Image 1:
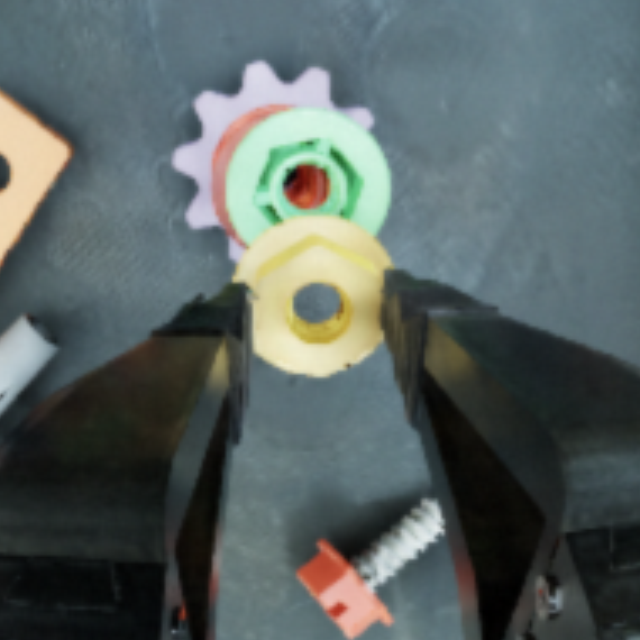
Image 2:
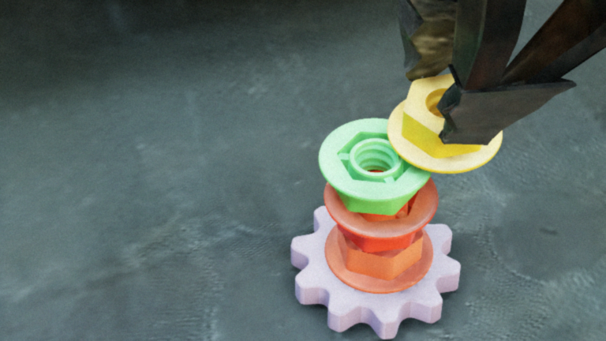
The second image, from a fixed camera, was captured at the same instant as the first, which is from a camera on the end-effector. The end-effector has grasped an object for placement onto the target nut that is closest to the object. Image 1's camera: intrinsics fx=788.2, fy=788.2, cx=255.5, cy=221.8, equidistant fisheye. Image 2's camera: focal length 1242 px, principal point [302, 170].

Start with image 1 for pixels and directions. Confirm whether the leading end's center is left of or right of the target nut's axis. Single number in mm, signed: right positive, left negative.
1.3
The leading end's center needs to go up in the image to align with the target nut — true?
yes
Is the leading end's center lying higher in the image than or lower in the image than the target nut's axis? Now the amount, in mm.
lower, 21.2 mm
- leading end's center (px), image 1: [314, 295]
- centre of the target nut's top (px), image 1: [308, 191]
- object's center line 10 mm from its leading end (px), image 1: [317, 309]
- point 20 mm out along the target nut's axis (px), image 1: [316, 208]
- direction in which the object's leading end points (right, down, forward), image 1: [0.01, -0.19, 0.98]
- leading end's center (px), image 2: [444, 133]
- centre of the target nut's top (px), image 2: [376, 156]
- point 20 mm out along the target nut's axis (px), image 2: [378, 107]
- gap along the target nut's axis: 3.9 mm
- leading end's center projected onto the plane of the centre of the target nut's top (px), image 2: [443, 142]
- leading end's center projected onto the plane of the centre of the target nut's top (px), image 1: [313, 289]
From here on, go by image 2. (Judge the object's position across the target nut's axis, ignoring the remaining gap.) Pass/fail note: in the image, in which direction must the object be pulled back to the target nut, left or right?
Left
